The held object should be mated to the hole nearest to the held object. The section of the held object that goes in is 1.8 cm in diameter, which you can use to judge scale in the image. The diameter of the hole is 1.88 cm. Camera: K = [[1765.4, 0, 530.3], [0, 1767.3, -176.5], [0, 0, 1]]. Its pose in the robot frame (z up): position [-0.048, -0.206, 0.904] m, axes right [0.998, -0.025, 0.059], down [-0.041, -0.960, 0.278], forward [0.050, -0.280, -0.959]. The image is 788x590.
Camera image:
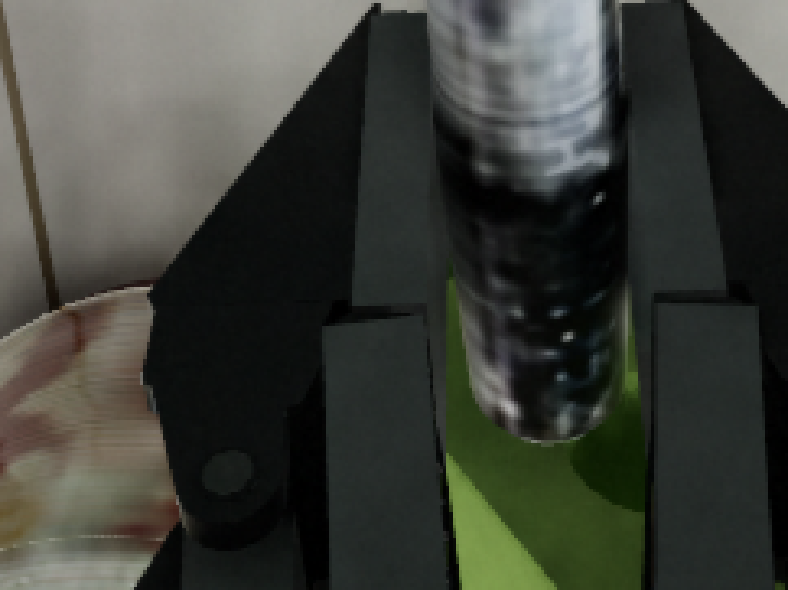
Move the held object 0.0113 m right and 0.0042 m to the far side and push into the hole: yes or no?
No. Tilt the held object's back end 8° right and 2° to the far side, pivoting on its leading end. Then make that move, and push it straight in.

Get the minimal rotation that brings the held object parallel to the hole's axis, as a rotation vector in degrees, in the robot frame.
[0, 3, -8]

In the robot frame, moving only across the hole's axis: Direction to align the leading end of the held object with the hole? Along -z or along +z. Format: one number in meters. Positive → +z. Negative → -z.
-0.0017

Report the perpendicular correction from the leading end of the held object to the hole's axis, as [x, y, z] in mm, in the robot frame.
[11.9, -0.8, -1.7]

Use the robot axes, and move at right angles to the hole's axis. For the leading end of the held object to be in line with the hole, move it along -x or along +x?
+x

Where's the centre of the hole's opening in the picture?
[647, 440]

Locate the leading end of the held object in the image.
[550, 392]

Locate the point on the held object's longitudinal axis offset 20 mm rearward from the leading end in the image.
[541, 261]

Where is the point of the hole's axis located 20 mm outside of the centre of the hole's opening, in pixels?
[672, 315]

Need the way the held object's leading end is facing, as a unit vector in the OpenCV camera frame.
[0.05, 0.84, 0.55]

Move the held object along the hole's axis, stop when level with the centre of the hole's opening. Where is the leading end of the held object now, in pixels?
[541, 449]

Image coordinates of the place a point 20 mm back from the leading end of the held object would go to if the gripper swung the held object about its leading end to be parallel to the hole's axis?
[571, 260]
